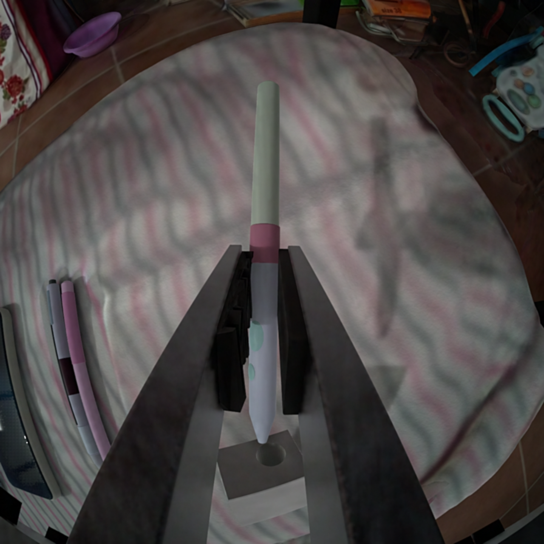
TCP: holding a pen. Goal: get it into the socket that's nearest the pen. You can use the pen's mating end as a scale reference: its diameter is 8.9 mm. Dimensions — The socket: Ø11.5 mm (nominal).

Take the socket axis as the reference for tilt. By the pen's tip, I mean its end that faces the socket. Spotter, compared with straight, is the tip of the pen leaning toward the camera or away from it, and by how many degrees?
Toward the camera, 21°
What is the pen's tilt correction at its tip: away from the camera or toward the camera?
The tip needs 21° away from the camera.
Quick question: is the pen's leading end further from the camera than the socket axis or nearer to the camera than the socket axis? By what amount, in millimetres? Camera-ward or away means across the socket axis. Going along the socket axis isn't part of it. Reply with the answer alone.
2.0 mm nearer
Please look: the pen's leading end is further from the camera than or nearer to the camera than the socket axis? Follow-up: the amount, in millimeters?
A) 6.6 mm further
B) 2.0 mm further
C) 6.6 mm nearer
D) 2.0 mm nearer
D
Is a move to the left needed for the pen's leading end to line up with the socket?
no
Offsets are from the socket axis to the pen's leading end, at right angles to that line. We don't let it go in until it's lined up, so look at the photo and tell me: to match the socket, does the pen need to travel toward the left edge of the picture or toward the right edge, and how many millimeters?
Toward the right edge, 2.4 mm
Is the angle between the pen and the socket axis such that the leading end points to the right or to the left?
left
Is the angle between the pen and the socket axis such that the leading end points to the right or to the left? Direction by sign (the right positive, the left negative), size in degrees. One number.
-6
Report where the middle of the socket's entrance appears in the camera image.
[270, 454]
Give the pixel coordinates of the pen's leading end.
[262, 441]
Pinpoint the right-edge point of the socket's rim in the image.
[285, 452]
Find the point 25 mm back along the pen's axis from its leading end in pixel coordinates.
[262, 378]
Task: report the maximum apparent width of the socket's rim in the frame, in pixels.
30
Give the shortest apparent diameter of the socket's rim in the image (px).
23
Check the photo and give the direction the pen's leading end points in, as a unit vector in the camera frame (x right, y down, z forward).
[-0.02, 1.00, -0.04]
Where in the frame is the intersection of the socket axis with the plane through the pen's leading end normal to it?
[268, 436]
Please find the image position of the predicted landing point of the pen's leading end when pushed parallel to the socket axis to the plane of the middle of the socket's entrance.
[265, 459]
